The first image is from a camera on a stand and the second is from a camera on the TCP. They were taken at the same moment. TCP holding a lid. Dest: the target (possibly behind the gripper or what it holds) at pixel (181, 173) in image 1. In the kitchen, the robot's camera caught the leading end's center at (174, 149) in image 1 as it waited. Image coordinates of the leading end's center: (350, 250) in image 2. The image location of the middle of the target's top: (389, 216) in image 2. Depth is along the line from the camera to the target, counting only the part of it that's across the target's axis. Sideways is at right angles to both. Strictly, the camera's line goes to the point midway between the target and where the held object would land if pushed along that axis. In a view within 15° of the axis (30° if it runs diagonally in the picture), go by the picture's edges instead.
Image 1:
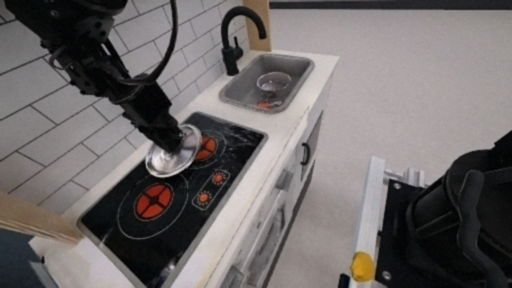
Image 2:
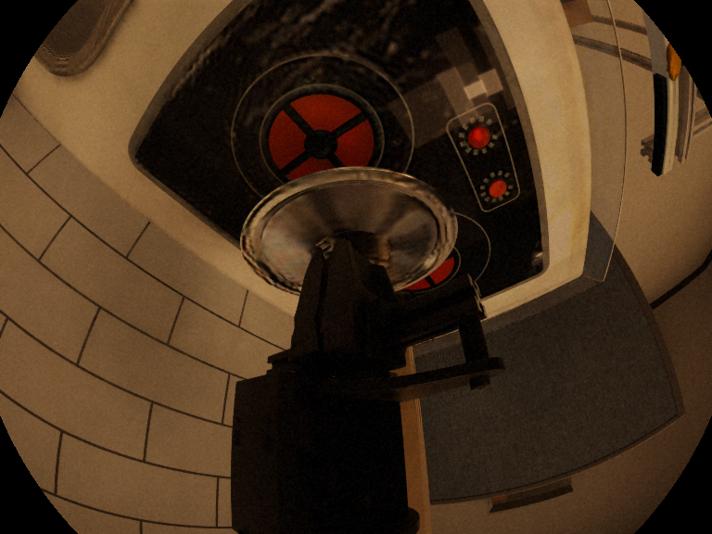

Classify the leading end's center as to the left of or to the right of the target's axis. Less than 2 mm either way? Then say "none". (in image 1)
right

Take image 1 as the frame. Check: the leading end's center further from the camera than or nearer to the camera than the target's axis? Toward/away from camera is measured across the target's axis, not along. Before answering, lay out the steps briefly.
Image 1: leading end at (174, 149), target at (181, 173)
Image 2: leading end at (350, 250), target at (389, 216)
Let g be the gap along the axis, d the offset away from image 1's camera, and s the offset to the right in image 1
s ≈ 14.7 mm
In image 1 it looks 37.8 mm out along the axis: 0.67 g + 0.74 d - 0.02 s = 37.8
In image 2 it looks -20.4 mm across the axis (right is positive): -1.0 d - 0.07 s = -20.4
Solving: g = 35.5 mm, d = 19.4 mm
Final answer: further

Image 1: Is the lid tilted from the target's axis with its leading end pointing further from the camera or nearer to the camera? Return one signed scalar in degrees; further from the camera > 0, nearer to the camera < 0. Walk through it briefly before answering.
If it were straight, the lid would be seen about 49° from end-on
It's seen about 49° from end-on
Its rear end leans 49 - 49 = 0°
Final answer: 0

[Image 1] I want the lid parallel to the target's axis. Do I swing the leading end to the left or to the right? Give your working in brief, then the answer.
Leading end at (174, 149)
10 mm back along its center line: (170, 146)
If it were straight, that would be at (171, 145)
The difference has a component of 1.2 px to the left
At about 0.67 px/mm, that's 1.2 / 0.67 = 1.8 mm
Its rear end leans asin(1.8 / 10) = 10° that way, so its leading end points to the right
Final answer: left
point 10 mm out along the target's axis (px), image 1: (178, 169)
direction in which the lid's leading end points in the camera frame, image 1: [0.25, 0.52, 0.81]
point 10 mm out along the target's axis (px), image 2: (391, 227)
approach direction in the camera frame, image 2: [-0.03, -0.76, 0.65]
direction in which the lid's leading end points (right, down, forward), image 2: [-0.09, -0.85, 0.52]
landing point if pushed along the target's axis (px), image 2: (349, 205)
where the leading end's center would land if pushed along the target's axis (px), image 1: (183, 161)
